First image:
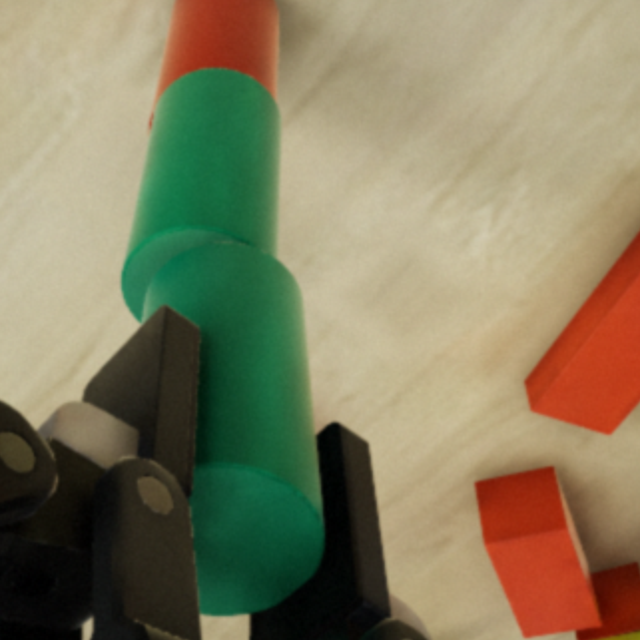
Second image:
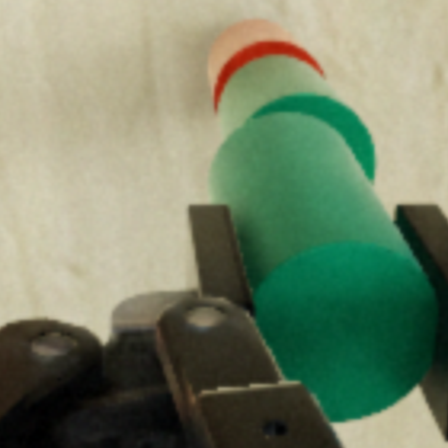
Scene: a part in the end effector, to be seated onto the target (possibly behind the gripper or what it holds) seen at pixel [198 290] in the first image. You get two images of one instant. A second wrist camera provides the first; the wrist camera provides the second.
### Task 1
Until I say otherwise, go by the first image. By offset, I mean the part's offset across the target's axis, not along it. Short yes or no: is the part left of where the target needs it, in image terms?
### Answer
No
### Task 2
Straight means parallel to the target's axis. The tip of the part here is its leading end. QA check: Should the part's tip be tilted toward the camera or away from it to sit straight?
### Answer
The tip should be tilted 8° toward the camera.
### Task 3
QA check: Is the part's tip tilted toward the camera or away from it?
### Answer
The tip is tilted 8° away from the camera.
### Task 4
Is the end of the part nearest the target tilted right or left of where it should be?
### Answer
left
